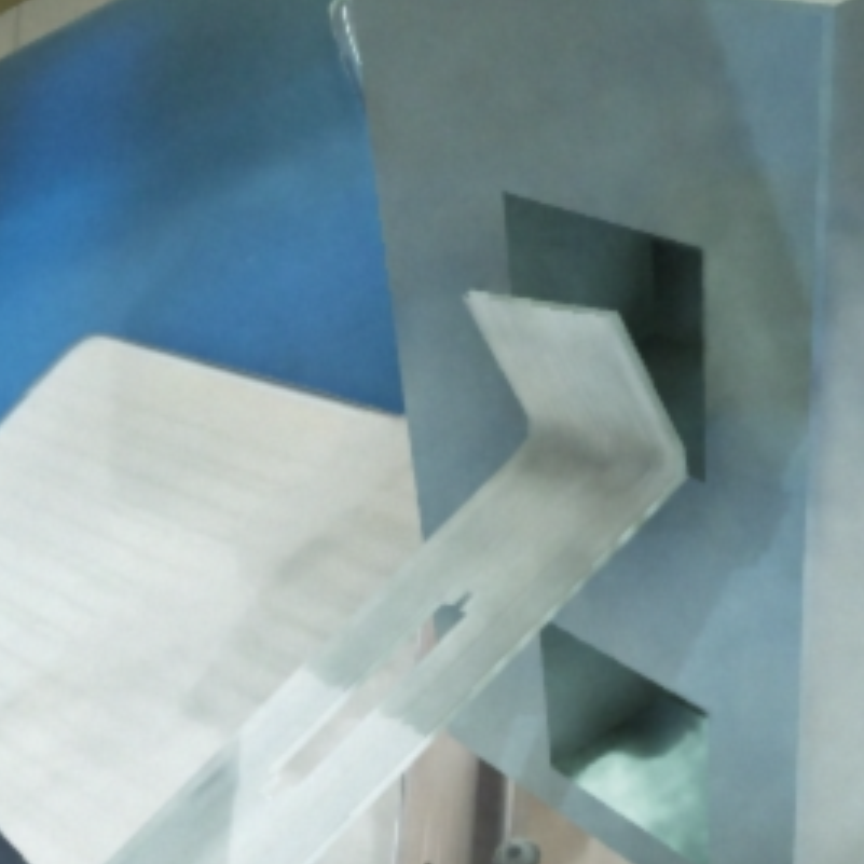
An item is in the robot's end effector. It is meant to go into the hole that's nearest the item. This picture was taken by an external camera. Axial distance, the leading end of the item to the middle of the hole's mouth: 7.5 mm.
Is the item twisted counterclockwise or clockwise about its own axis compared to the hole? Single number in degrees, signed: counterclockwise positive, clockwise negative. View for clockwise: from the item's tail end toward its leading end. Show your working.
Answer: Across its leading end, its midline runs from x=537, y=300 to x=616, y=450
Matched to the hole, that would run from x=549, y=302 to x=604, y=446
So it's rolled about 9° counterclockwise
=> +9

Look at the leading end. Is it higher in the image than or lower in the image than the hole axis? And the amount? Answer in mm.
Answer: 2.5 mm lower

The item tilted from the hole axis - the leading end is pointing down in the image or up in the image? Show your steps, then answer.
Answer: Leading end at x=578, y=377
50 mm back along its center line: x=182, y=771
If it were straight, that would be at x=105, y=630
The difference has a component of 166.8 px down in the image
At about 12.24 px/mm, that's 166.8 / 12.24 = 13.6 mm
Its tail end leans asin(13.6 / 50) = 16° that way, so its leading end points up in the image
=> Up

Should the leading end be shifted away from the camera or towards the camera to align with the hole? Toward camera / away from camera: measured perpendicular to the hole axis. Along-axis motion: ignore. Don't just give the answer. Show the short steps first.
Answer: Leading end at x=578, y=377, hole at x=601, y=334
Gap along the axis ≈ 7.5 mm
Pushed straight in, it lands at x=640, y=344
Its miss has a component of 29.1 px towards the camera
Scale that way ≈ 7.17 px/mm
Offset = 29.1 / 7.17 = 4.1 mm
=> Away

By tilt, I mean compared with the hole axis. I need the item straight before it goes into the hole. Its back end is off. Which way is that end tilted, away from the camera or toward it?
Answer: Away from the camera.

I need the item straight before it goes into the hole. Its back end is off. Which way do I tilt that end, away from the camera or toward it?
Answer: Toward the camera.
